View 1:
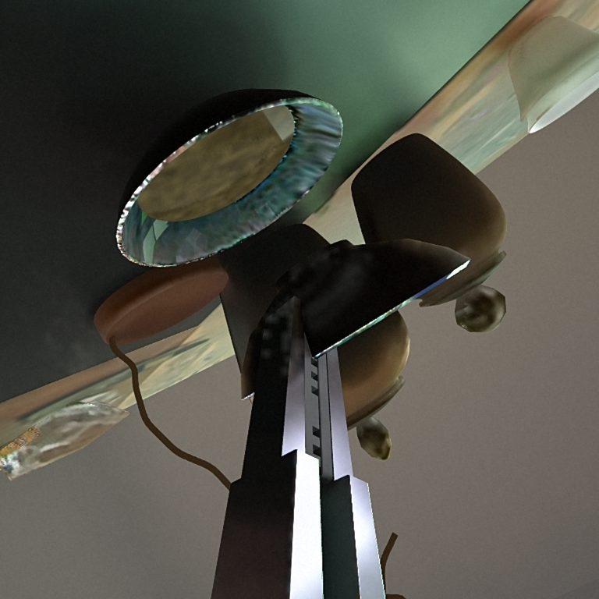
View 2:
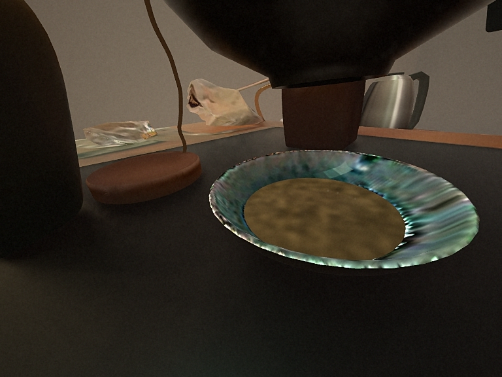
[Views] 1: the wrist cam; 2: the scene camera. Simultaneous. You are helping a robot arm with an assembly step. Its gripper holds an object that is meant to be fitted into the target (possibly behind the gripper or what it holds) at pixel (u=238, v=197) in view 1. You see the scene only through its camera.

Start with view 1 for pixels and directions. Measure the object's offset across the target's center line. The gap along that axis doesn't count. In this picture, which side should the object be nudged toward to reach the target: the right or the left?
It should be nudged toward the left.
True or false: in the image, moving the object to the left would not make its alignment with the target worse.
True
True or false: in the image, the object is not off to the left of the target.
True
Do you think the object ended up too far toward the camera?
No
